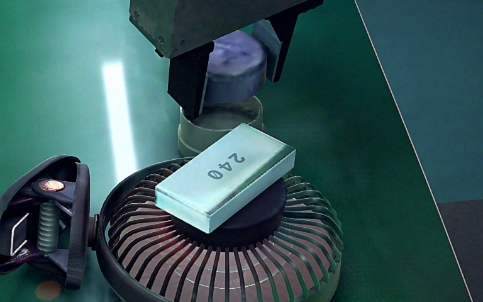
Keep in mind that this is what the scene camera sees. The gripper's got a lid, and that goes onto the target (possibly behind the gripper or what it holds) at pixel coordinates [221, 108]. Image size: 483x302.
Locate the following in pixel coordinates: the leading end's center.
[220, 76]
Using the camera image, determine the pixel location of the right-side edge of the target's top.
[263, 108]
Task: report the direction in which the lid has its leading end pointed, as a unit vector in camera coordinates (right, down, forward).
[-0.04, 0.78, 0.62]
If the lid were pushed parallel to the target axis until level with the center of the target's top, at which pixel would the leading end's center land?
[221, 111]
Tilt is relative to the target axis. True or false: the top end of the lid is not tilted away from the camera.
True
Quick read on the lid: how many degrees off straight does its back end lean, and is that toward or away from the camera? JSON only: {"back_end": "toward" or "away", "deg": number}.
{"back_end": "toward", "deg": 3.8}
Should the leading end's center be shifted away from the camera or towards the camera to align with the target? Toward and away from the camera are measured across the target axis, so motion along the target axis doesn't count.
Away
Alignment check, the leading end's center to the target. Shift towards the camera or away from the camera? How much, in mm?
Away, 3.1 mm
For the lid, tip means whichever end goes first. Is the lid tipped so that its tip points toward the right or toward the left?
Its tip points toward the left.
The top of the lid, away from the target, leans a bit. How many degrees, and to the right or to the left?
2.3° to the right
